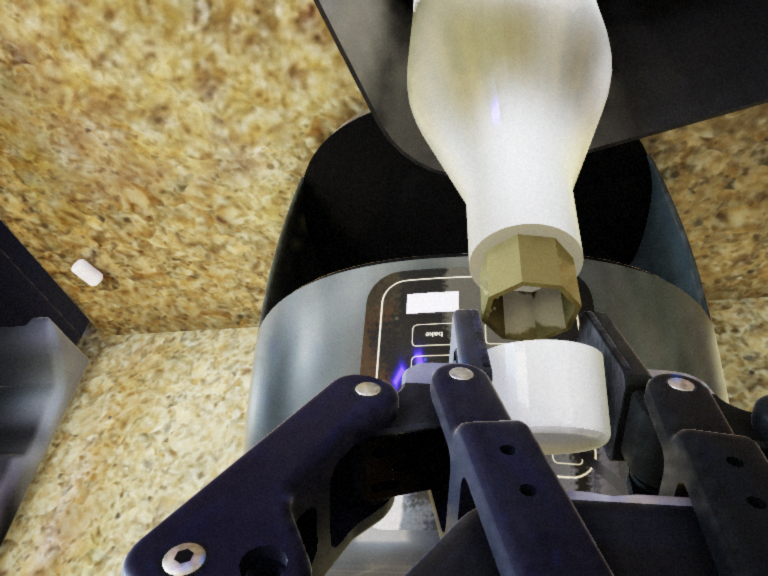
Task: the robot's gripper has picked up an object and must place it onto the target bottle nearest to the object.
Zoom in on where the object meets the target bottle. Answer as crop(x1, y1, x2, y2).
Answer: crop(380, 220, 650, 490)
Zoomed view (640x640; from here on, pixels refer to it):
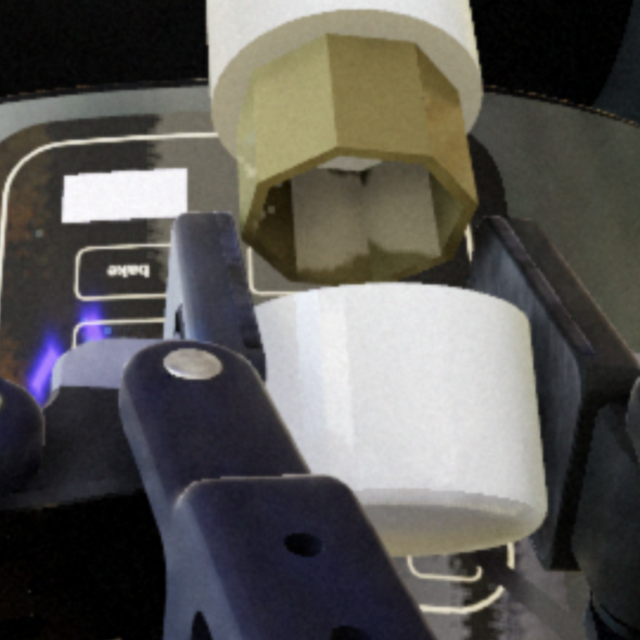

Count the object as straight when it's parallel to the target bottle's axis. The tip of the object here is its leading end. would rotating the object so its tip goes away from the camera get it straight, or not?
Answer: yes

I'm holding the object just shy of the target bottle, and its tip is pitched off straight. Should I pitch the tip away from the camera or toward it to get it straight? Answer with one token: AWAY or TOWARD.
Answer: AWAY

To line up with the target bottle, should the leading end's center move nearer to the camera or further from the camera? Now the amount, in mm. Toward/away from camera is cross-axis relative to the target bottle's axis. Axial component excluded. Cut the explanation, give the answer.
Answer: Nearer, 2.7 mm

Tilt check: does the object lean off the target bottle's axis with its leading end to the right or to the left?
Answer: Right

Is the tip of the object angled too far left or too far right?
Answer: Too far right

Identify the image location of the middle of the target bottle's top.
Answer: (357, 221)

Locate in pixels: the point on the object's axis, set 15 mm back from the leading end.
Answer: (383, 480)

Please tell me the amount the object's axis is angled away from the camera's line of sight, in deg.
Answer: 71 degrees

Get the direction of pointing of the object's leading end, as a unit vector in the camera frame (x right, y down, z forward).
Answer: [0.04, -0.90, 0.43]

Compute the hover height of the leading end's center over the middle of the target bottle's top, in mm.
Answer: 13.2 mm

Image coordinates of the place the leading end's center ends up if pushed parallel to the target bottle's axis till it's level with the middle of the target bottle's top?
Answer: (361, 236)

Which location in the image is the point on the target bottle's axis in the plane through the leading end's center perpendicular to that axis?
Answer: (367, 321)
